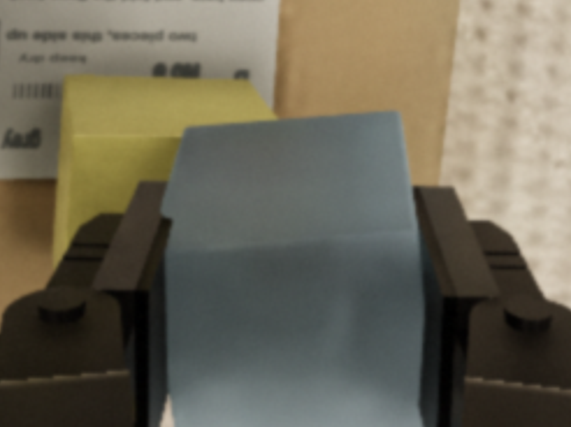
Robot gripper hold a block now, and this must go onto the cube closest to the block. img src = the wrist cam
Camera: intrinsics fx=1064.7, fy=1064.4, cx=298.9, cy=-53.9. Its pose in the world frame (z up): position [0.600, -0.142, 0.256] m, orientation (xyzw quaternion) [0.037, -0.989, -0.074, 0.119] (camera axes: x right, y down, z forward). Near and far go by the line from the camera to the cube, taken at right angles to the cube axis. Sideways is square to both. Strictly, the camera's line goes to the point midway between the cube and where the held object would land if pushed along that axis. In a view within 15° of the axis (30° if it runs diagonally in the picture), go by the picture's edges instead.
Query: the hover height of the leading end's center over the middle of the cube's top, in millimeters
6.5 mm
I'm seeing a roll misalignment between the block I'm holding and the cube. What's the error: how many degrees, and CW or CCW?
11.7° CCW
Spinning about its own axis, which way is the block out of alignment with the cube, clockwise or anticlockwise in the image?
It's out anticlockwise.
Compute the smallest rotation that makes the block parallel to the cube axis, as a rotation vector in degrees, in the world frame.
[9, -14, 0]
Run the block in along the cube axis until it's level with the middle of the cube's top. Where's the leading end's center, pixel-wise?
[293, 199]
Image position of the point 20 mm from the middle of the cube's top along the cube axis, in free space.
[193, 299]
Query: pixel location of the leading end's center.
[302, 215]
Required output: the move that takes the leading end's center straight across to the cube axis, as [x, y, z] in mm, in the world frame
[18.6, 6.8, 0.0]
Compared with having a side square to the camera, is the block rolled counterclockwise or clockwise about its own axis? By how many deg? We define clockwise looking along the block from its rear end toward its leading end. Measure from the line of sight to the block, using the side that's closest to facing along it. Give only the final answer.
Counterclockwise, 8.2°
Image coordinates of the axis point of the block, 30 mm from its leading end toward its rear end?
[296, 334]
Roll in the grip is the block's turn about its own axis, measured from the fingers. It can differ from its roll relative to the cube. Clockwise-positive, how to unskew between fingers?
+7.1°
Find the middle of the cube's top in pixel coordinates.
[176, 240]
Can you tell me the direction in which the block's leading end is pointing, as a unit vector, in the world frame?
[-0.24, -0.15, -0.96]
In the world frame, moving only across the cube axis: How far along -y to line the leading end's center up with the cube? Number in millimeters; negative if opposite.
-6.8
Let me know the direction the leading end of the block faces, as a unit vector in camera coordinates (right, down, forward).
[0.03, -0.28, 0.96]
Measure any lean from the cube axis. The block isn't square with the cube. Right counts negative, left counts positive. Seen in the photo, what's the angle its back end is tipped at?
16.5°
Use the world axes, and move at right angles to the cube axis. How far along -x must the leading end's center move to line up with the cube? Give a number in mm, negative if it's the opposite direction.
-18.6
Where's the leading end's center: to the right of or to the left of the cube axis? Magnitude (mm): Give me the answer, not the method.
Right, 19.7 mm
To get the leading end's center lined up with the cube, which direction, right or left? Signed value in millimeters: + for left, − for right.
19.7
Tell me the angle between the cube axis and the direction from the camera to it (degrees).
25.2°
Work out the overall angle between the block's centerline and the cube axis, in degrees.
16.5°
